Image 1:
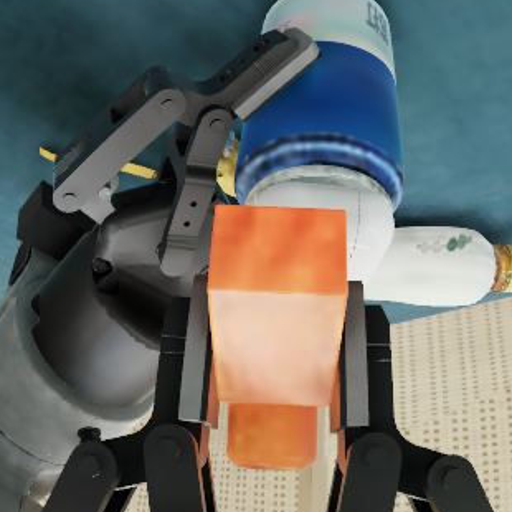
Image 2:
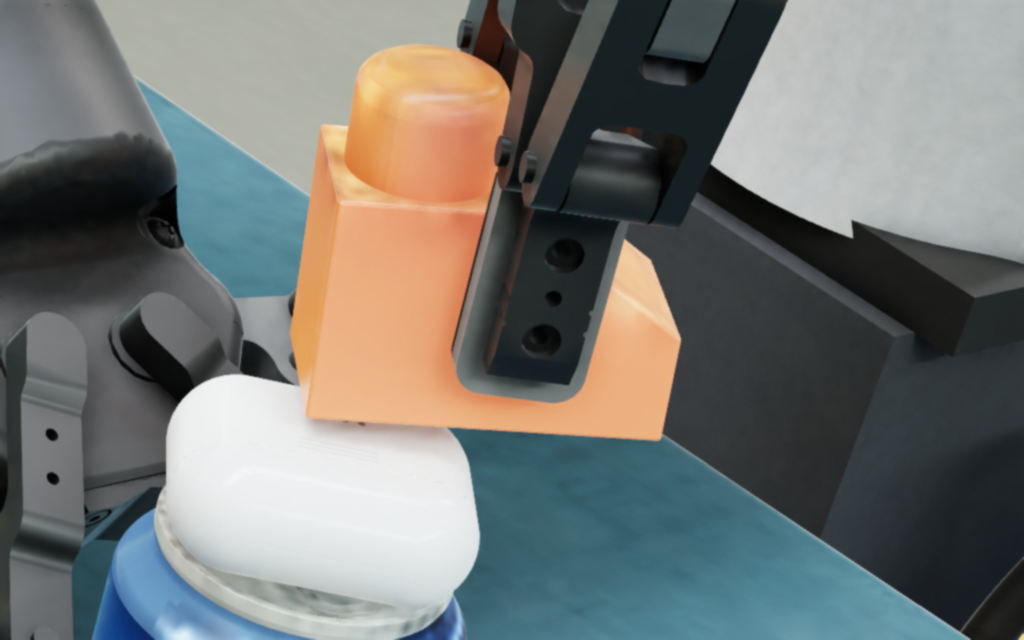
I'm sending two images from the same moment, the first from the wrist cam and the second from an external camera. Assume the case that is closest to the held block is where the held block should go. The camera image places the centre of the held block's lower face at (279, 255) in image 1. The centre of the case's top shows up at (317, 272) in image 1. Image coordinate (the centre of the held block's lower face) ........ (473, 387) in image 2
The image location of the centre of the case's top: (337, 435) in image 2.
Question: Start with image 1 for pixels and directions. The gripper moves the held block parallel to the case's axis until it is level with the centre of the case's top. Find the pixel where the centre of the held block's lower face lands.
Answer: (281, 233)
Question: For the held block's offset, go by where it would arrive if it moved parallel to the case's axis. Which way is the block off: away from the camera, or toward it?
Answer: toward
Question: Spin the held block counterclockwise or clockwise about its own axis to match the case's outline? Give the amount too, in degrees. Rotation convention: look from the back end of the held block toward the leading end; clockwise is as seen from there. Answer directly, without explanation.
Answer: 4° clockwise
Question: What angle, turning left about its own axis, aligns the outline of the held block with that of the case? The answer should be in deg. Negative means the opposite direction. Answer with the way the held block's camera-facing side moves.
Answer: -4
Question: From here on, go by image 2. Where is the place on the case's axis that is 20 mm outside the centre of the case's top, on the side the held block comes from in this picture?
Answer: (368, 332)
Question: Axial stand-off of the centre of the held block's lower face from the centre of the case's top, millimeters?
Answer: 7.2 mm
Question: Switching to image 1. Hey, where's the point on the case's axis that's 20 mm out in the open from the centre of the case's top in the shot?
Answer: (315, 329)
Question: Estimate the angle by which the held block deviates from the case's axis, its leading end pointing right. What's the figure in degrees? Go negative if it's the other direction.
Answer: -1
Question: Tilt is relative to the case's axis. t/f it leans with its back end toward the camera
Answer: false
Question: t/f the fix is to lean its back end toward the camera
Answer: true
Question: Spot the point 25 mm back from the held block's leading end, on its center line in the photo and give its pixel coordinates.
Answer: (276, 343)
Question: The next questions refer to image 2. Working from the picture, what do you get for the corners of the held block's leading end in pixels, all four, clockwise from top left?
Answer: (289, 334), (631, 358), (661, 442), (305, 419)
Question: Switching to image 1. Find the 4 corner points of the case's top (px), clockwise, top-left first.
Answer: (269, 236), (382, 246), (353, 299), (263, 293)
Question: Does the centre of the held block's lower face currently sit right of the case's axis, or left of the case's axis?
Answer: Left
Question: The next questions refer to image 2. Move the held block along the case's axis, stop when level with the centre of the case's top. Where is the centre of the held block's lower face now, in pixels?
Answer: (461, 423)
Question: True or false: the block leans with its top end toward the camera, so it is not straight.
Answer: True
